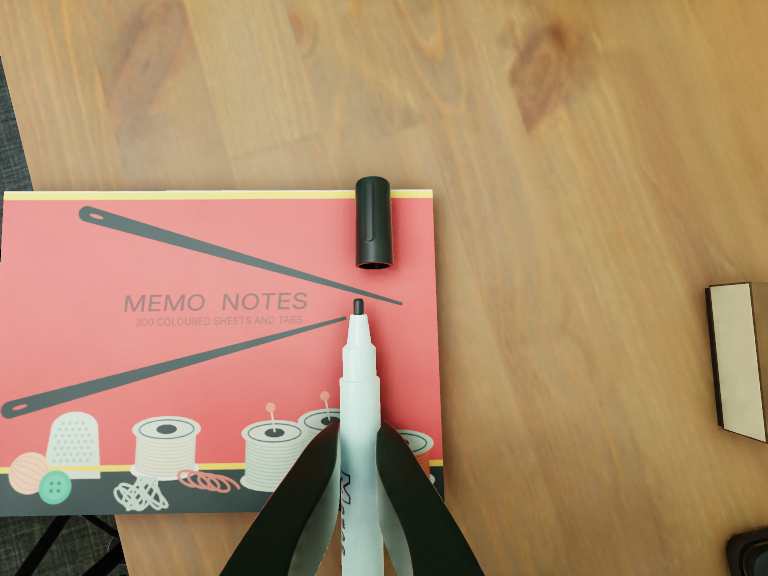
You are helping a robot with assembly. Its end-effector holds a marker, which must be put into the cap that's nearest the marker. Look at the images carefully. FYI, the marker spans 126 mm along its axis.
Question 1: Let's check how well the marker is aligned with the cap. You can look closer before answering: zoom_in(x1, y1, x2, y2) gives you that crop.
zoom_in(280, 220, 430, 370)
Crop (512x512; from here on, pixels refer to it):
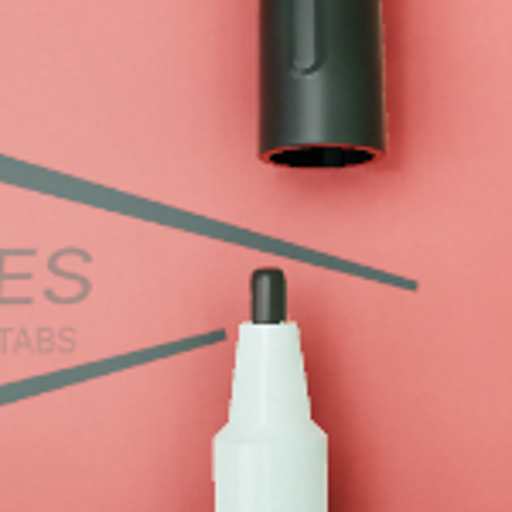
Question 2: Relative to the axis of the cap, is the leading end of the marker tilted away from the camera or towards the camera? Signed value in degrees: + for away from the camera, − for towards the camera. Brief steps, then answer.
If it were straight, the marker would be seen about 84° from end-on
It's seen about 90° from end-on
Its back end leans 90 - 84 = 6° away from the camera, so its leading end points towards the camera
Final answer: -6
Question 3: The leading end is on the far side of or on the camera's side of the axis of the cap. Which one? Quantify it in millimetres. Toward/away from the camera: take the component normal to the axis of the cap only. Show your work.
Leading end at (267, 267), cap at (322, 157)
Gap along the axis ≈ 13.6 mm
Pushed straight in, it lands at (266, 143)
Its miss has a component of 14.6 px towards the camera
Scale that way ≈ 1.81 px/mm
Offset = 14.6 / 1.81 = 8.1 mm
Final answer: Camera's side, 8.1 mm
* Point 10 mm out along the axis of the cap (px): (323, 243)
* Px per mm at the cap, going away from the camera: 1.7
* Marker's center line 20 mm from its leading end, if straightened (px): (269, 456)
